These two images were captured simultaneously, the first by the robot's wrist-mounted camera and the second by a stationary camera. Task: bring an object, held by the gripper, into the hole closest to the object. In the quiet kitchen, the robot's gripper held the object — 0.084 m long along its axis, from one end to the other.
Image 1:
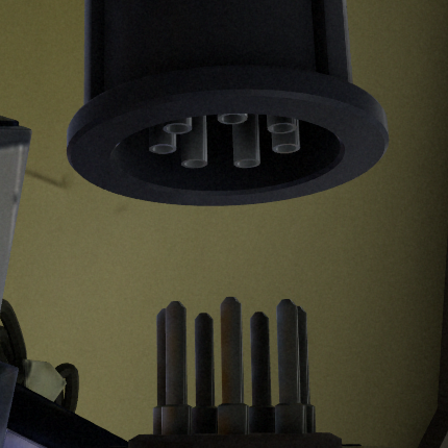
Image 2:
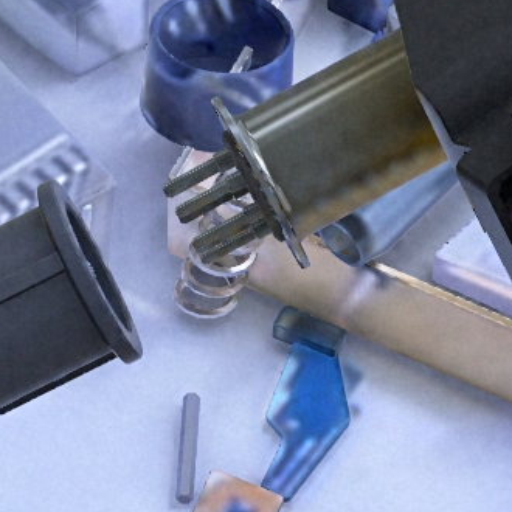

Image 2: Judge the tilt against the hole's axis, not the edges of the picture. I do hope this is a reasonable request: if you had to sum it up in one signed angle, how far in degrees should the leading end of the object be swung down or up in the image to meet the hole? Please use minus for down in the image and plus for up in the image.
+2°

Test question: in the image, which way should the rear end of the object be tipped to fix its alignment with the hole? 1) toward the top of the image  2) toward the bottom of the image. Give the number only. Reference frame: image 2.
2

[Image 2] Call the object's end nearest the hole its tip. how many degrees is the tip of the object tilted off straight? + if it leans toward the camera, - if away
+4°

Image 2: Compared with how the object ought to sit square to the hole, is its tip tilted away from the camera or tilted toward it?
Toward it

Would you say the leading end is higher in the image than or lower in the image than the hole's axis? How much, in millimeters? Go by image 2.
0.0 mm

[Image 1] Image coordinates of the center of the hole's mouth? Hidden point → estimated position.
(226, 158)

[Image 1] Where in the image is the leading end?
(231, 305)

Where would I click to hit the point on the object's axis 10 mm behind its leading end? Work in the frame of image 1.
(233, 419)

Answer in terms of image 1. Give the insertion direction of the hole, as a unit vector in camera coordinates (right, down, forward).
[-0.01, -0.96, 0.28]

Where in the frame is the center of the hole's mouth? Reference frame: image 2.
(97, 267)

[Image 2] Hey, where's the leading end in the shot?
(182, 225)

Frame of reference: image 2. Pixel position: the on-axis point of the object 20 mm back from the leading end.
(300, 160)

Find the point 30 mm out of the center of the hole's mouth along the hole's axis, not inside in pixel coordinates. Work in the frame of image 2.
(278, 177)

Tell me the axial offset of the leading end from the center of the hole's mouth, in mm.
14.1

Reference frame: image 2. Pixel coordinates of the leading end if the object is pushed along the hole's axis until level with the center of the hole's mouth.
(97, 267)

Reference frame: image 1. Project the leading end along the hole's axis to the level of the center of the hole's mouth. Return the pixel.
(226, 158)

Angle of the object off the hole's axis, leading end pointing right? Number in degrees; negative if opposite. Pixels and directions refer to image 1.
1
